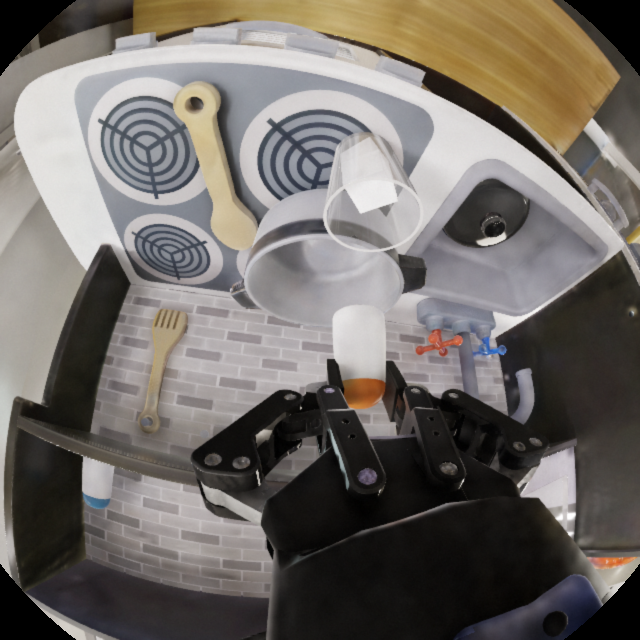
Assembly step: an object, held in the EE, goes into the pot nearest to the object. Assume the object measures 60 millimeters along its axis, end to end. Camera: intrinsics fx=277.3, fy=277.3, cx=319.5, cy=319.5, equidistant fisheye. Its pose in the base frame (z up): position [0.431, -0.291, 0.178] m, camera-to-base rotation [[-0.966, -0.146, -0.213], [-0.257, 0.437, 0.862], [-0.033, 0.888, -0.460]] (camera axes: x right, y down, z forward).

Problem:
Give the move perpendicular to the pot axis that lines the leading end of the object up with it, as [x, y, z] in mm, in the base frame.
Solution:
[17.3, 26.4, 0.0]
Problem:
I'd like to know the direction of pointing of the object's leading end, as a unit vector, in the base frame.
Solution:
[0.00, 0.01, -1.00]
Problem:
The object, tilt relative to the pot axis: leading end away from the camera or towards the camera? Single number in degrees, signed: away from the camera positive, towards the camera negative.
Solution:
1
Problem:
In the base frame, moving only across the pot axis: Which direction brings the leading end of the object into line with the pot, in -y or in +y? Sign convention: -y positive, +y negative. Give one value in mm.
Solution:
-26.4
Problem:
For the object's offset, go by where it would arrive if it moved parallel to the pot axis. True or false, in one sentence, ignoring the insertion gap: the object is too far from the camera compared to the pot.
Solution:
False, it is not too far from the camera.
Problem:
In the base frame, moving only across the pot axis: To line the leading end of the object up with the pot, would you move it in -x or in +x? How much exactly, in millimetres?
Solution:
+x, 17.3 mm
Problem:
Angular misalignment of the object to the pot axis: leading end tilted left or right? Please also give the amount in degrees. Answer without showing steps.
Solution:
0°
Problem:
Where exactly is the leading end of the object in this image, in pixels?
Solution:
[358, 317]
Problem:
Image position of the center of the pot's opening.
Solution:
[323, 292]
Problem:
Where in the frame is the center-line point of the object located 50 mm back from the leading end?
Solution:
[360, 392]
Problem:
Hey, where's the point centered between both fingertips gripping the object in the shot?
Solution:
[358, 373]
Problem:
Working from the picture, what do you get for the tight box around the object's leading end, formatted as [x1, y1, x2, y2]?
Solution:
[333, 303, 384, 328]
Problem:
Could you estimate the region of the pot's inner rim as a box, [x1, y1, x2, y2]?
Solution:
[247, 240, 400, 326]
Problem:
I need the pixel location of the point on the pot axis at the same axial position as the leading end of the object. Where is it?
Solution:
[322, 329]
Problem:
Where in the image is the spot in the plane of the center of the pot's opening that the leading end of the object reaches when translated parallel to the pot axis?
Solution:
[356, 278]
